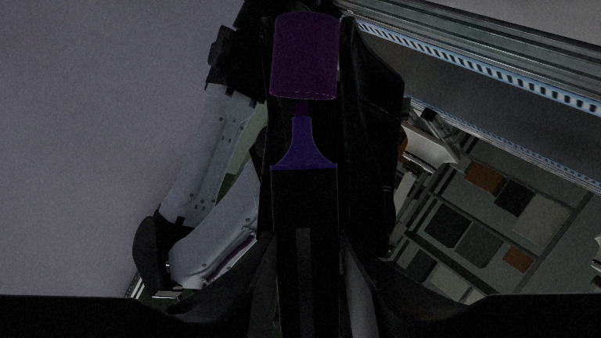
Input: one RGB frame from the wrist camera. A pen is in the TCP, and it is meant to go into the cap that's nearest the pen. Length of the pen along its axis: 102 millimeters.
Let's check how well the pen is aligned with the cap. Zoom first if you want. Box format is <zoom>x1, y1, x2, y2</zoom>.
<zoom>250, 40, 380, 170</zoom>
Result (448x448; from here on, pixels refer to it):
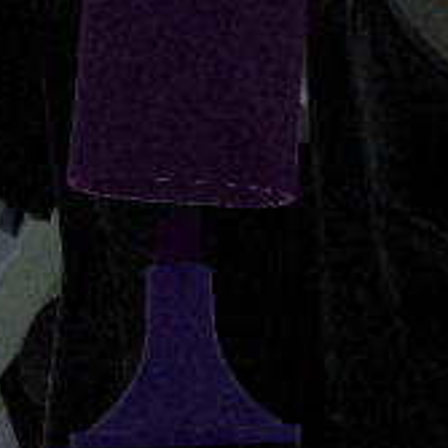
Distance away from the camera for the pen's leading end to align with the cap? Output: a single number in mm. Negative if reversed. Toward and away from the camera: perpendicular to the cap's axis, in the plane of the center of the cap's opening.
-2
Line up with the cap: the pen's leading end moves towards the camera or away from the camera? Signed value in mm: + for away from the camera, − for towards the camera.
-2
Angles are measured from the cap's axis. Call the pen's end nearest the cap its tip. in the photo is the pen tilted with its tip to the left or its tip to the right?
left
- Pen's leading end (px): (177, 212)
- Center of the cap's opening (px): (180, 192)
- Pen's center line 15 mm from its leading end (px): (182, 338)
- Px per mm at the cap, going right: 8.4
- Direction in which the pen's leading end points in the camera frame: [-0.04, -1.00, -0.02]
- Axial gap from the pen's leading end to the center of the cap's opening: 2 mm
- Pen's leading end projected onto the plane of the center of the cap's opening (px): (178, 194)
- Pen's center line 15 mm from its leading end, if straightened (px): (167, 338)
